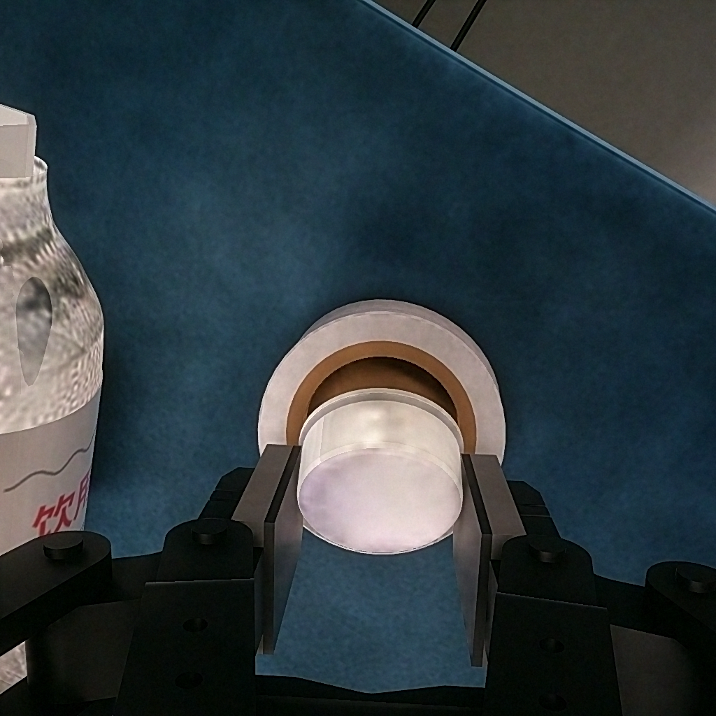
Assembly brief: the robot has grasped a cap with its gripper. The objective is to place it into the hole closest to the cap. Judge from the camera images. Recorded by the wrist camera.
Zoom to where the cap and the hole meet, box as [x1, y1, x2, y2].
[250, 260, 570, 580]
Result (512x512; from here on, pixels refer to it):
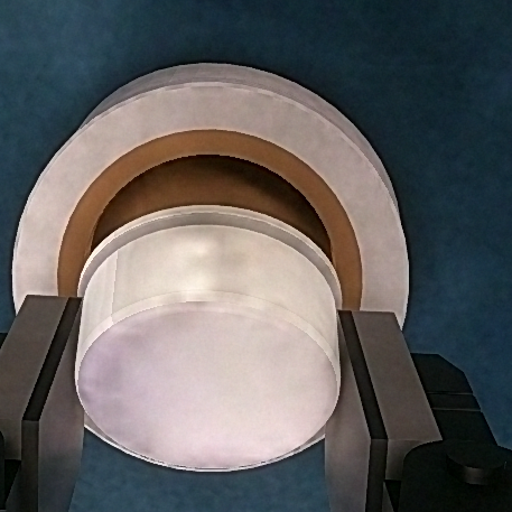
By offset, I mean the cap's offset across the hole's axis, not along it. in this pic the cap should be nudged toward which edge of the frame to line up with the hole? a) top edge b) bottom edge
b
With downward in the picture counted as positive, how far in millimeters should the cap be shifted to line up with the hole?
+0.6 mm
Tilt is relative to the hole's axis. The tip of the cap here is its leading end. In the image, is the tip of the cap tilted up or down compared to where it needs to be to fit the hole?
up
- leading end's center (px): [209, 300]
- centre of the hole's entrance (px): [208, 281]
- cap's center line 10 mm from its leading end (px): [207, 364]
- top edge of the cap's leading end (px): [207, 203]
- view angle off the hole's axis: 12 deg
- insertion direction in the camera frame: [0.05, -0.12, 0.99]
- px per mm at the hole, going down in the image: 7.5
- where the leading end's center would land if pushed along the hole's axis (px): [211, 276]
